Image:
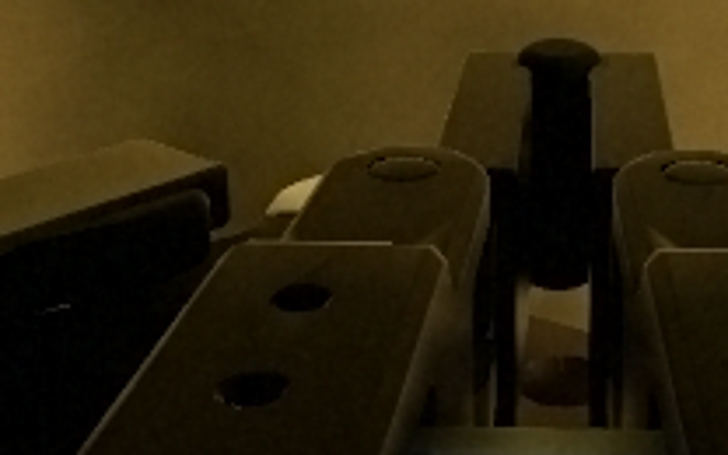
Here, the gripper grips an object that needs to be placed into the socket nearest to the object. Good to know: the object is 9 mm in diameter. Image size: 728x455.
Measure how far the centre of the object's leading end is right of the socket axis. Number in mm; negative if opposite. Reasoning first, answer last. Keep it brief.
Leading end at [557, 276], socket at [562, 380]
Gap along the axis ≈ 9.8 mm
Pushed straight in, it lands at [557, 362]
Its miss has a component of 5.7 px left
Scale that way ≈ 9.74 px/mm
Offset = 5.7 / 9.74 = 0.6 mm
=> -0.6
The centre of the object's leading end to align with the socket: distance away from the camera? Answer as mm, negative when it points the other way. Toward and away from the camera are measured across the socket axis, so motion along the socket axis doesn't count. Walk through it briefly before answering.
Leading end at [557, 276], socket at [562, 380]
Gap along the axis ≈ 9.8 mm
Pushed straight in, it lands at [557, 362]
Its miss has a component of 17.8 px farther from the camera
Scale that way ≈ 5.2 px/mm
Offset = 17.8 / 5.2 = 3.4 mm
=> -3.4
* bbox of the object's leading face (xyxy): [514, 256, 600, 297]
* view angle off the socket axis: 59°
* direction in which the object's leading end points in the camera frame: [-0.01, 0.97, 0.25]
